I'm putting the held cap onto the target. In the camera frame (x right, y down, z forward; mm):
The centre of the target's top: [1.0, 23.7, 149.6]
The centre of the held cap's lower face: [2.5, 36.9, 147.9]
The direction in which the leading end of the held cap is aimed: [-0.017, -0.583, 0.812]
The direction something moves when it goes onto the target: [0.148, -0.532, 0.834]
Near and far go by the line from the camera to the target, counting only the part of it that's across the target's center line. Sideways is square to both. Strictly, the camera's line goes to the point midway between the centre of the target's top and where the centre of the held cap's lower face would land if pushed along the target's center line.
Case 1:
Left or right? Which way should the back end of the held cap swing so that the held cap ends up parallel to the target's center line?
left

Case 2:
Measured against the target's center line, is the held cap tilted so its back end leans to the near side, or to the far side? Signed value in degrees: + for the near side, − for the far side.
-2

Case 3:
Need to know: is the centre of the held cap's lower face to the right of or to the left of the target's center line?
right

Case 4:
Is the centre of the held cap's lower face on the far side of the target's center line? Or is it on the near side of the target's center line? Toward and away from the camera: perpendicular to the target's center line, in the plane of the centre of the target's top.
far side
